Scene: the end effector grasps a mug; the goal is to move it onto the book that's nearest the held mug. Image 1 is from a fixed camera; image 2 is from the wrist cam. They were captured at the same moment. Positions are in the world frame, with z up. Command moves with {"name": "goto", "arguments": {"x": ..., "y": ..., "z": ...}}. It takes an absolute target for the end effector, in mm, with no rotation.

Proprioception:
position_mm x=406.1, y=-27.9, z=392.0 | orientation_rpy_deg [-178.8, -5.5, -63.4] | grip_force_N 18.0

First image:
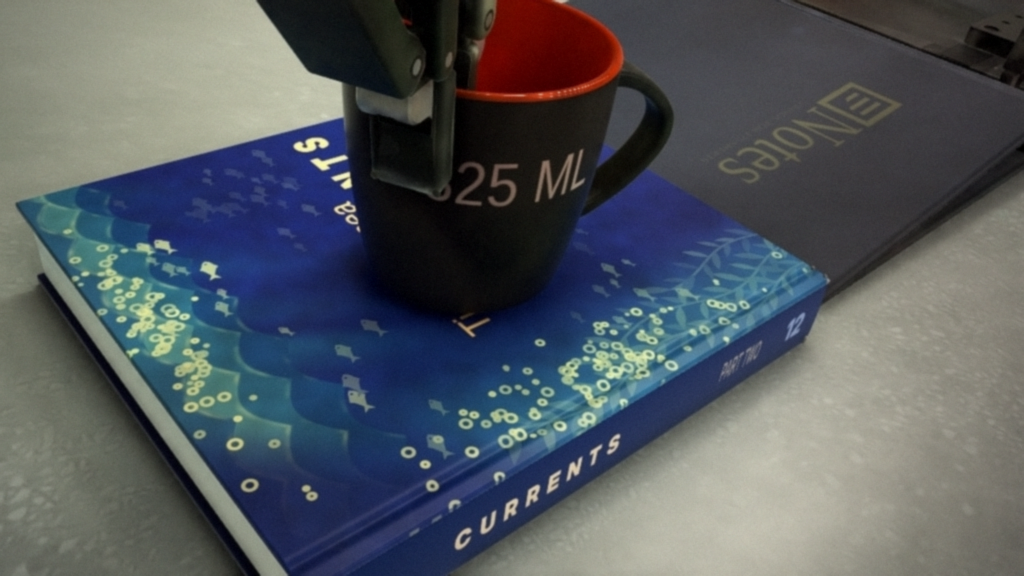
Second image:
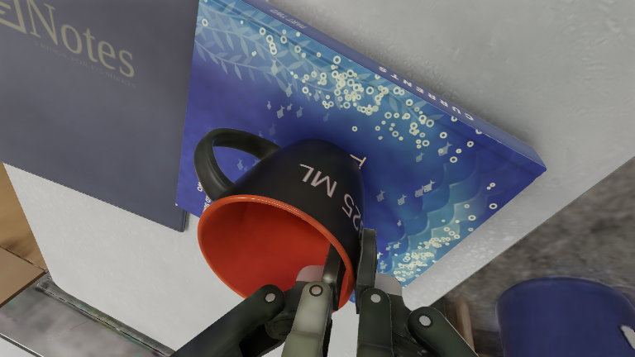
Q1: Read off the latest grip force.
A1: 18.0 N
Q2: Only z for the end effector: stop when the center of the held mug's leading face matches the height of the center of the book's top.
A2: {"name": "goto", "arguments": {"x": 406.1, "y": -27.9, "z": 387.4}}
